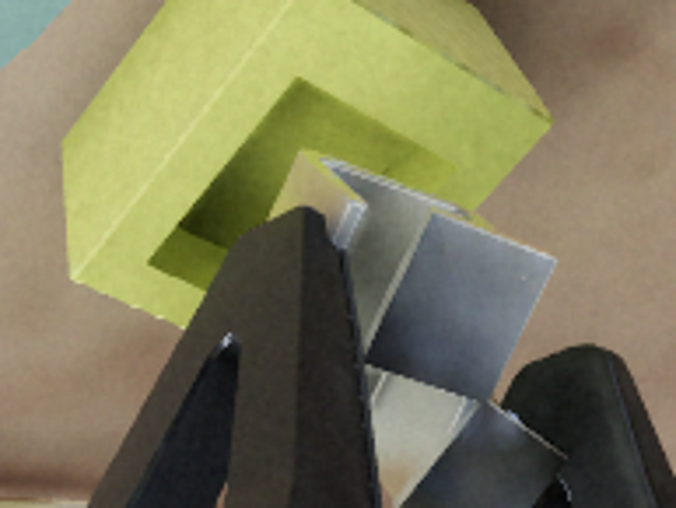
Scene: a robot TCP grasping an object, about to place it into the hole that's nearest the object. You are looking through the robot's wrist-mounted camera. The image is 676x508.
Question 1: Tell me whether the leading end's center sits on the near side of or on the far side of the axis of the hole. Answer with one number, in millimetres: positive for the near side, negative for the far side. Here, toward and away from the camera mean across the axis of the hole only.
0.6
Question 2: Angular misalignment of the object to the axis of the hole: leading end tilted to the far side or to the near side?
Far side
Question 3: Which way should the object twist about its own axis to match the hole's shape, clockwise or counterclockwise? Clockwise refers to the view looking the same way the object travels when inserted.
Clockwise
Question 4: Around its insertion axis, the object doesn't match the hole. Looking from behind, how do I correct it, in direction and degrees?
Clockwise by 8°
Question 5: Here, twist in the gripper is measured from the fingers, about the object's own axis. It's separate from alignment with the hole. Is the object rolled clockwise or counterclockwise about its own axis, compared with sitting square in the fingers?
Counterclockwise
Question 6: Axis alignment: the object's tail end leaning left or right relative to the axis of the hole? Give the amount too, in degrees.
Right, 12°
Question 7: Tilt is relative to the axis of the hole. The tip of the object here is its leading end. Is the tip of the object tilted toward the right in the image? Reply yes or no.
no
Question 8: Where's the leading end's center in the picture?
(327, 296)
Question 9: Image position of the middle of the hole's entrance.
(302, 215)
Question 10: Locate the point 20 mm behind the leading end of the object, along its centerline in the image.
(397, 380)
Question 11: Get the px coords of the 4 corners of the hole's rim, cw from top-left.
(297, 75), (458, 166), (306, 337), (144, 263)
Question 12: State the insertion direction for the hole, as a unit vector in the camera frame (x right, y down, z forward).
[-0.18, -0.50, 0.85]
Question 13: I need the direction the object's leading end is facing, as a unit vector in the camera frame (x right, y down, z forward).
[-0.32, -0.26, 0.91]
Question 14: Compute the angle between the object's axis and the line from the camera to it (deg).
34°
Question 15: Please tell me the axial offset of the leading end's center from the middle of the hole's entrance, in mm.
16.5 mm
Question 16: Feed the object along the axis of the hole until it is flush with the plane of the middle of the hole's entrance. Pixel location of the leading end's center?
(299, 212)
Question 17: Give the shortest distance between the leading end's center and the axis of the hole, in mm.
0.6 mm
